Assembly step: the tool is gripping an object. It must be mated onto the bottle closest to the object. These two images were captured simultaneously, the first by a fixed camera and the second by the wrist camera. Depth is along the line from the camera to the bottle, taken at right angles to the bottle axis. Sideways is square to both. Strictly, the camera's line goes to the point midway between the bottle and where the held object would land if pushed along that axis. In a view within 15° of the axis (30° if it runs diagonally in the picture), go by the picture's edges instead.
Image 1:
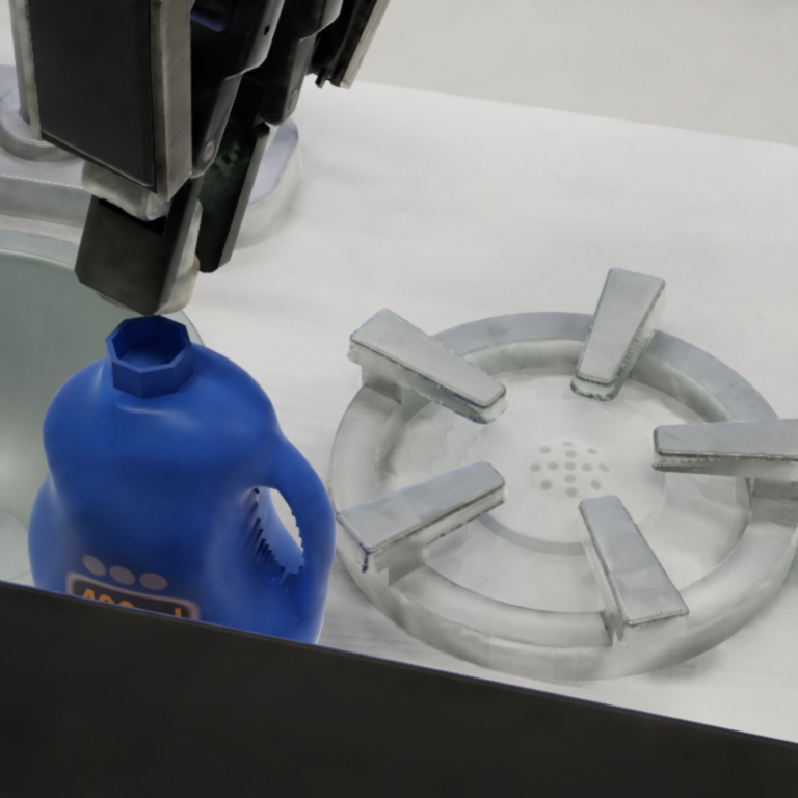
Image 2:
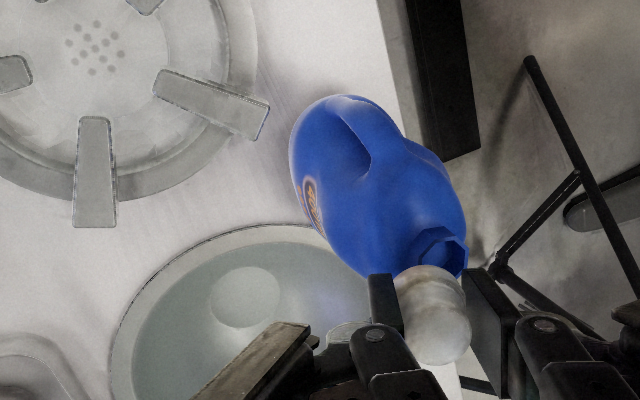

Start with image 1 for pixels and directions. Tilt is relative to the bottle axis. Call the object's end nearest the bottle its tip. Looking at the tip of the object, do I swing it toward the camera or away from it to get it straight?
Away

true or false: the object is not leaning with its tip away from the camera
true

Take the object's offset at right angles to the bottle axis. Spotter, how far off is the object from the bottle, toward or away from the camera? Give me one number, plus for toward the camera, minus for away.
-13.0 mm

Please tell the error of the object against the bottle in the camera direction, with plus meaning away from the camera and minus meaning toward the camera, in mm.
+13.0 mm

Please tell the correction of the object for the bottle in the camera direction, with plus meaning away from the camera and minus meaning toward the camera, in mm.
-13.0 mm

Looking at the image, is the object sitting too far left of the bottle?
Yes

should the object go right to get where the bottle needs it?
yes

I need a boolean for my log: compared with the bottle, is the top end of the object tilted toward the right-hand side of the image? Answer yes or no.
yes

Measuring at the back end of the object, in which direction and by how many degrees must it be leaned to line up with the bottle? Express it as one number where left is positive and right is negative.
+17°

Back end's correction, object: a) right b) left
b
